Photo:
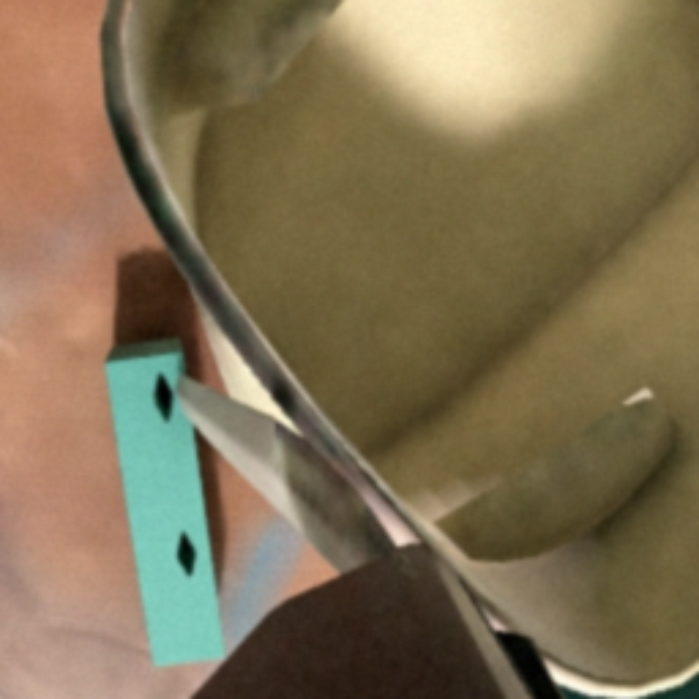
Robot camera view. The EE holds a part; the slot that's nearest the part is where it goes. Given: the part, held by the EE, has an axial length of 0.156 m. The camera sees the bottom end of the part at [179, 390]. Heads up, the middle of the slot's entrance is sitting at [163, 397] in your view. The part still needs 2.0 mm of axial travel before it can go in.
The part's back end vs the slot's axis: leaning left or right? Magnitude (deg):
Right, 5 deg

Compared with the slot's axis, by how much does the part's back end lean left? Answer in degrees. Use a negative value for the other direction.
-5

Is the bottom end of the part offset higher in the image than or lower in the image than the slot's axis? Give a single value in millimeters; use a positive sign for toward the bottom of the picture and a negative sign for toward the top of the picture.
-1.9

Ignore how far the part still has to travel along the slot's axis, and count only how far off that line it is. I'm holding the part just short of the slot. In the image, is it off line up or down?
up

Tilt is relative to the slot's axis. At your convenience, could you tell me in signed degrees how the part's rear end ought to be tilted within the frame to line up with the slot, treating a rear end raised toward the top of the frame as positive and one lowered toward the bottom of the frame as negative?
-4°

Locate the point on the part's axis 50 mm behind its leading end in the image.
[212, 421]

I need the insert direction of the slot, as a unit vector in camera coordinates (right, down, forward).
[-0.04, -0.01, 1.00]

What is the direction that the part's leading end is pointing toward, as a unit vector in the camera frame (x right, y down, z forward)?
[-0.12, 0.05, 0.99]

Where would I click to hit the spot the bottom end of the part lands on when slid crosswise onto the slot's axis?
[163, 399]
